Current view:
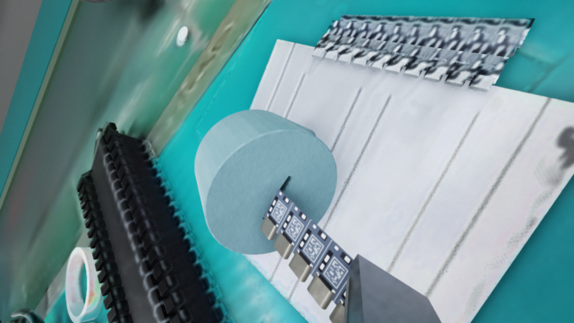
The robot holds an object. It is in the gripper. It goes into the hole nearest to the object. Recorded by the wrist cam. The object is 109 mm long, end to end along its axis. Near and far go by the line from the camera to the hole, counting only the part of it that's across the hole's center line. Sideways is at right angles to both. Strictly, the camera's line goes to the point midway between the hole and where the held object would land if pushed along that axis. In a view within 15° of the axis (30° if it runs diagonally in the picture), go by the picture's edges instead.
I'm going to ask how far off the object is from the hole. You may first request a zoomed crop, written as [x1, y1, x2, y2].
[200, 160, 360, 320]
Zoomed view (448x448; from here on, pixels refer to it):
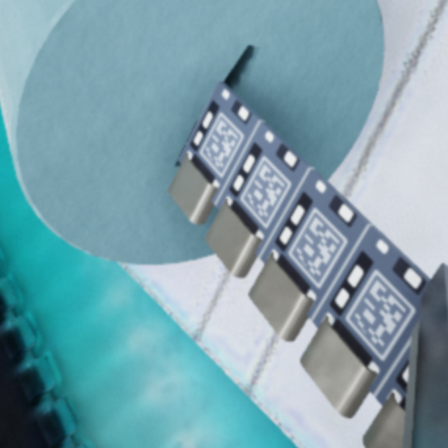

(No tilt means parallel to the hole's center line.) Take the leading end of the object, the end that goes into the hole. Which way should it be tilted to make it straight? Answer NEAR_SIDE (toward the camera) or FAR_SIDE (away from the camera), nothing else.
FAR_SIDE

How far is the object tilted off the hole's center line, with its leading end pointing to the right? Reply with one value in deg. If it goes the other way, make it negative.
-7

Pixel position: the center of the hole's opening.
(222, 108)

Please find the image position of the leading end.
(193, 132)

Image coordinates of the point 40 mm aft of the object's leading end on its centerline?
(378, 332)

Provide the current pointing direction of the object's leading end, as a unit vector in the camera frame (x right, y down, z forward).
[-0.59, -0.44, 0.68]

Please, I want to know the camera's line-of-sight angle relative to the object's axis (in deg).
52°

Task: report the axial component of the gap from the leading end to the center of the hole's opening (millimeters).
2 mm
